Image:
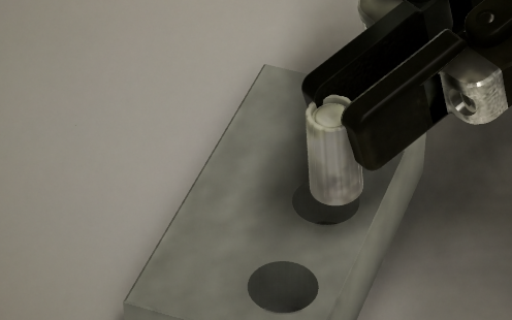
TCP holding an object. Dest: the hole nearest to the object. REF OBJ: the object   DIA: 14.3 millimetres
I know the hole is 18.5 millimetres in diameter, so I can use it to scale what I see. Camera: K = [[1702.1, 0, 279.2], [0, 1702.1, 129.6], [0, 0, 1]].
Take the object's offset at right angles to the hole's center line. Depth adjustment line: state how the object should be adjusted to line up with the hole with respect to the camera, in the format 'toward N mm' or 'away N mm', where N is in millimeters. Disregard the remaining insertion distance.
away 7 mm

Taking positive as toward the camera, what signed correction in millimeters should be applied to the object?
-7 mm

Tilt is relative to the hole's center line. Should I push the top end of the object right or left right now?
Right

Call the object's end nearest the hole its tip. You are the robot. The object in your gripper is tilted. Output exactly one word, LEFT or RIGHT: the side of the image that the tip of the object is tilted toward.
RIGHT

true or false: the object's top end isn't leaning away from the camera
true

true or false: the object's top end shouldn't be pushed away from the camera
false

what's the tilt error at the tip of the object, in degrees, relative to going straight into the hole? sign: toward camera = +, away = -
-4°

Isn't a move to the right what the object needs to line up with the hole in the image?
No

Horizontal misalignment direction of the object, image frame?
right
